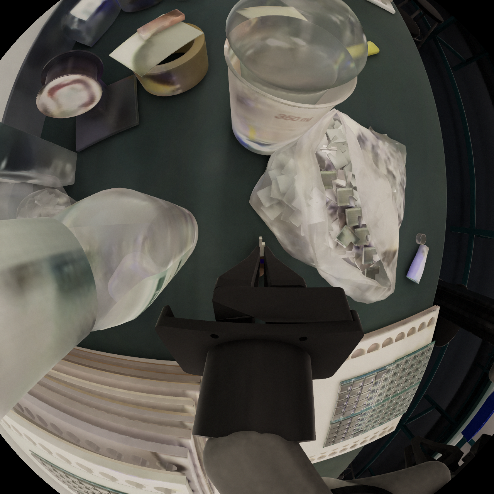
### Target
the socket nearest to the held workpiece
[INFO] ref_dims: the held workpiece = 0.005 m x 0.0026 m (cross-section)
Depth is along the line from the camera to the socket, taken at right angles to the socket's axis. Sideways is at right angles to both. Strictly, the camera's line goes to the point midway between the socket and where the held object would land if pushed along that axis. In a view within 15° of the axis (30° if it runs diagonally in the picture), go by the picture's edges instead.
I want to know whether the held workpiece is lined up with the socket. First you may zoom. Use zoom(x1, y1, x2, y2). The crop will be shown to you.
zoom(210, 180, 310, 280)
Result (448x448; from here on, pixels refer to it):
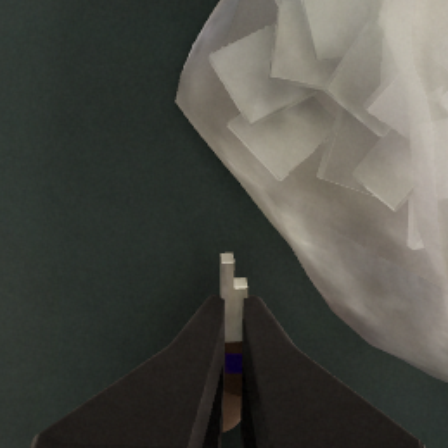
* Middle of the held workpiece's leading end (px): [233, 338]
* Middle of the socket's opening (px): [241, 363]
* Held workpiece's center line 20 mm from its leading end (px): [234, 259]
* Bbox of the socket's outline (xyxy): [227, 354, 255, 372]
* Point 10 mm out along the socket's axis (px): [250, 349]
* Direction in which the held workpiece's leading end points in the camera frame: [0.04, 0.75, 0.66]
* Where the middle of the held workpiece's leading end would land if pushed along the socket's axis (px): [227, 349]
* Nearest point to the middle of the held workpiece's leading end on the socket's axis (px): [248, 353]
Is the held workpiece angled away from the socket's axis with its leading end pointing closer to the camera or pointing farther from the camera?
Closer
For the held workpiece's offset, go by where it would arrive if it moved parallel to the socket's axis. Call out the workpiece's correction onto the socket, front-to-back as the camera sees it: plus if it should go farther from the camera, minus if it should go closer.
-1.2 mm
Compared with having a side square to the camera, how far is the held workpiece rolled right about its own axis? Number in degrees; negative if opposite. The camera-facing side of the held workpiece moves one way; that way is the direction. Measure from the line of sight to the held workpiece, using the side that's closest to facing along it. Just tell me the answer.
6
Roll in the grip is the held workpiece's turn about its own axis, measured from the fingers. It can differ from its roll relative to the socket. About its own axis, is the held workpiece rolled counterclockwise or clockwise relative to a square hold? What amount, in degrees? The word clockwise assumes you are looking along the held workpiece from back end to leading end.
Counterclockwise, 6°
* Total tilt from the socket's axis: 30°
